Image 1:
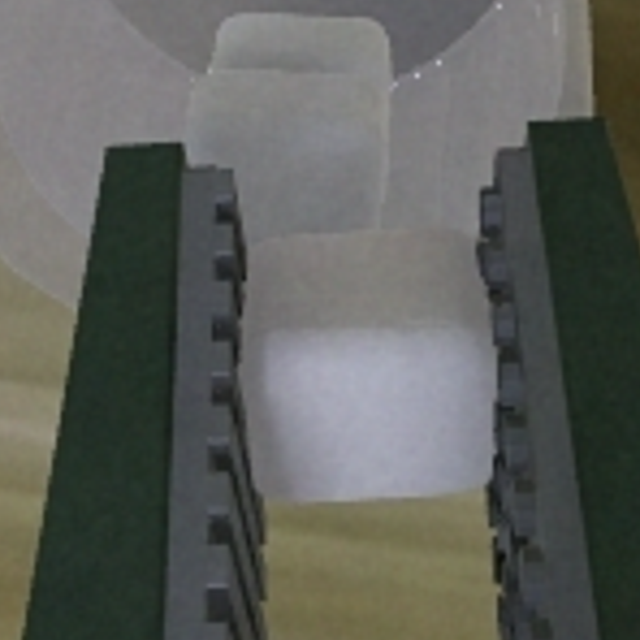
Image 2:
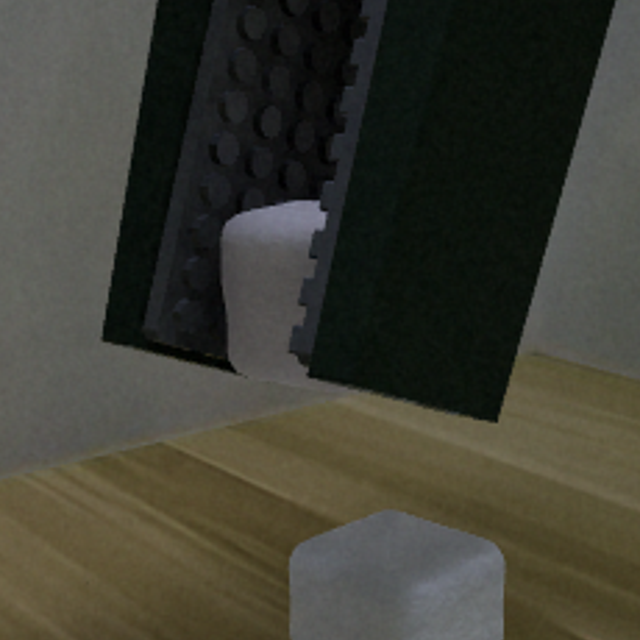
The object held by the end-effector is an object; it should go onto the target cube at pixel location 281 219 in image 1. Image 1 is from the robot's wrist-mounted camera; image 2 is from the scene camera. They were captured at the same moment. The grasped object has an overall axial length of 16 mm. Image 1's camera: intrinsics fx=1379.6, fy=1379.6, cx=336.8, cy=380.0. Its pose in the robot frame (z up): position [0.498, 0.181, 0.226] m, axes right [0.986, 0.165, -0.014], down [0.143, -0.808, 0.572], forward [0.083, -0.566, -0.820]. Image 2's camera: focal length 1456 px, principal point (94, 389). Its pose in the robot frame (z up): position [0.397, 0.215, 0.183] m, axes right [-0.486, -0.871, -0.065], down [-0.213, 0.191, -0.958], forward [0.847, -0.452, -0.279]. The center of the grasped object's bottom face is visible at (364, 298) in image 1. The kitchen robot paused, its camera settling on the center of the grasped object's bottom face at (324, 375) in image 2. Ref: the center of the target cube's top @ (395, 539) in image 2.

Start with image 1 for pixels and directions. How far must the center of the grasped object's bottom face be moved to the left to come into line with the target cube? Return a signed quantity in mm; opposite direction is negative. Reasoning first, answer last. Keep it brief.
Leading end at (364, 298), target cube at (281, 219)
Gap along the axis ≈ 15.9 mm
Pushed straight on, it lands at (363, 193)
Its miss has a component of 80.6 px to the right
Scale that way ≈ 12.46 px/mm
Offset = 80.6 / 12.46 = 6.5 mm
Answer: +6.5
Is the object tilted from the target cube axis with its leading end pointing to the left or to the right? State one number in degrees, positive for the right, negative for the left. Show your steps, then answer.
Leading end at (364, 298)
10 mm back along its center line: (367, 377)
If it were straight, that would be at (364, 379)
The difference has a component of 3.3 px to the right
At about 15.54 px/mm, that's 3.3 / 15.54 = 0.2 mm
Its tail end leans asin(0.2 / 10) = 1° that way, so its leading end points to the left
Answer: -1
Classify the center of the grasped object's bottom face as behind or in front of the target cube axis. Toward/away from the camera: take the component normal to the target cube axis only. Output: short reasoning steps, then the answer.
Image 1: leading end at (364, 298), target cube at (281, 219)
Image 2: leading end at (324, 375), target cube at (395, 539)
Let g be the gap along the axis, d the offset away from image 1's camera, and s the offset to the right in image 1
s ≈ 6.5 mm
In image 1 it looks 4.9 mm out along the axis: 0.48 g + 0.88 d - 0.05 s = 4.9
In image 2 it looks 15.7 mm out along the axis: 0.92 g + 0.28 d + 0.26 s = 15.7
Solving: g = 16.1 mm, d = -2.8 mm
Answer: in front
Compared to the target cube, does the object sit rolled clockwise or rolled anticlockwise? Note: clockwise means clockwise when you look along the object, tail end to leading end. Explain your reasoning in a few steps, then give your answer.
Across its leading end, its midline runs from (253, 306) to (474, 289)
Matched to the target cube, that would run from (253, 294) to (474, 301)
So it's rolled about 7° anticlockwise
Answer: anticlockwise
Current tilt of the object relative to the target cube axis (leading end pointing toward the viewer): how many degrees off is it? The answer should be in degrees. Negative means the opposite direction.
-1
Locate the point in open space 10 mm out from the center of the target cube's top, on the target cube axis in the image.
(275, 283)
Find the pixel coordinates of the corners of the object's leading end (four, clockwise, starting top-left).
(243, 228), (472, 211), (476, 362), (263, 378)
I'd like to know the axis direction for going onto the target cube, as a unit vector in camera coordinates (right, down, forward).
[0.01, -0.57, 0.82]
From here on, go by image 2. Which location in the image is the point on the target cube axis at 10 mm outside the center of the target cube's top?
(394, 441)
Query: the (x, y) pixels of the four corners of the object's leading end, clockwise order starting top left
(222, 380), (301, 351), (429, 370), (351, 403)
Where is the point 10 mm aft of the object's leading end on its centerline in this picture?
(319, 274)
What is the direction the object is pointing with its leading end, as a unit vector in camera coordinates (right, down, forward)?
[0.09, 0.96, 0.27]
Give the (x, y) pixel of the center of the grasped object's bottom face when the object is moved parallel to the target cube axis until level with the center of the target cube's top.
(328, 528)
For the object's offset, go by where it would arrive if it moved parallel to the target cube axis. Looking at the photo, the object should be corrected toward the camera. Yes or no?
Yes
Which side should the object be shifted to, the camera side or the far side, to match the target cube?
The camera side, 2.6 mm.
